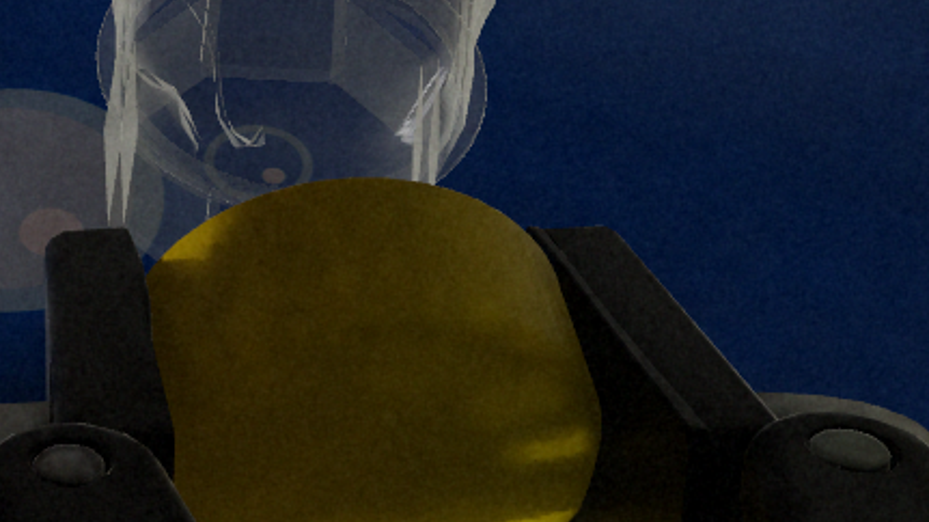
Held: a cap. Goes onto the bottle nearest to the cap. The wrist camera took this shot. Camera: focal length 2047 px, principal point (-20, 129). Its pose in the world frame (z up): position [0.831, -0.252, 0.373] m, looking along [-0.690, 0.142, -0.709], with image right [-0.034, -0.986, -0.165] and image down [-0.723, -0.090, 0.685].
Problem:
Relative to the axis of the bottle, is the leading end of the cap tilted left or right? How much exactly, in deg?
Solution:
left, 11.4 deg
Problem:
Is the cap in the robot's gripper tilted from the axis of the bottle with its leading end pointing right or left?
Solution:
left
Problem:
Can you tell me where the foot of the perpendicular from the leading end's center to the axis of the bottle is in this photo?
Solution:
(254, 335)
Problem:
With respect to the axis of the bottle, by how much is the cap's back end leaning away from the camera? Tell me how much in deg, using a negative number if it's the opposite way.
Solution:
-3.0
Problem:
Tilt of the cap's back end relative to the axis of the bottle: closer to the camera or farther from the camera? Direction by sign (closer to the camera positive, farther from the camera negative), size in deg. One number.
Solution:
3.0
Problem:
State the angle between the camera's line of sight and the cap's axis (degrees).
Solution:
47.4 deg
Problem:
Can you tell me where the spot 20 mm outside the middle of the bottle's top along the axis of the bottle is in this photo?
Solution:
(251, 365)
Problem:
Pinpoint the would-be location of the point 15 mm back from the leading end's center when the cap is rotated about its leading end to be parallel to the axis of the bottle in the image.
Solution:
(332, 485)
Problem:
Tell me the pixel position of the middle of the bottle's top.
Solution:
(267, 189)
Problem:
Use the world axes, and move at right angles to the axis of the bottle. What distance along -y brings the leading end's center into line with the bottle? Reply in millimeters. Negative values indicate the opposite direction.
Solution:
-7
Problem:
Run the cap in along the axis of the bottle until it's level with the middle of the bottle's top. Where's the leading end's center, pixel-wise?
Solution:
(348, 187)
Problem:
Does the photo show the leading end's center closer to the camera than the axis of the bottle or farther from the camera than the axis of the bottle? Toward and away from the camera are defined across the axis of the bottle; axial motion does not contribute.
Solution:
closer
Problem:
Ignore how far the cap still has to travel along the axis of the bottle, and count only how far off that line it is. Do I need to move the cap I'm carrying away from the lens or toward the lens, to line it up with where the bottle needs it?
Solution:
I need to move it away from the lens.
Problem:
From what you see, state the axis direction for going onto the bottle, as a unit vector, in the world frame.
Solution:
[0.00, 0.00, -1.00]
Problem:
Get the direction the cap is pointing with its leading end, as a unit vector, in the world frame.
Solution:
[-0.06, 0.20, -0.98]
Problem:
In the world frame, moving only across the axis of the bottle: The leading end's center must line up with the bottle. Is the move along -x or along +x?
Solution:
-x
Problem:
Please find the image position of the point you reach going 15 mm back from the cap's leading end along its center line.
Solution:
(373, 479)
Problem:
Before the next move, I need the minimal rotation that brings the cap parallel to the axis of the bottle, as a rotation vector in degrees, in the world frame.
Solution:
[-11, -3, 0]
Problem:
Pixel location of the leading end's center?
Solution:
(340, 334)
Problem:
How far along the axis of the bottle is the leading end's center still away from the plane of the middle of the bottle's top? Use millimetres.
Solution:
17 mm
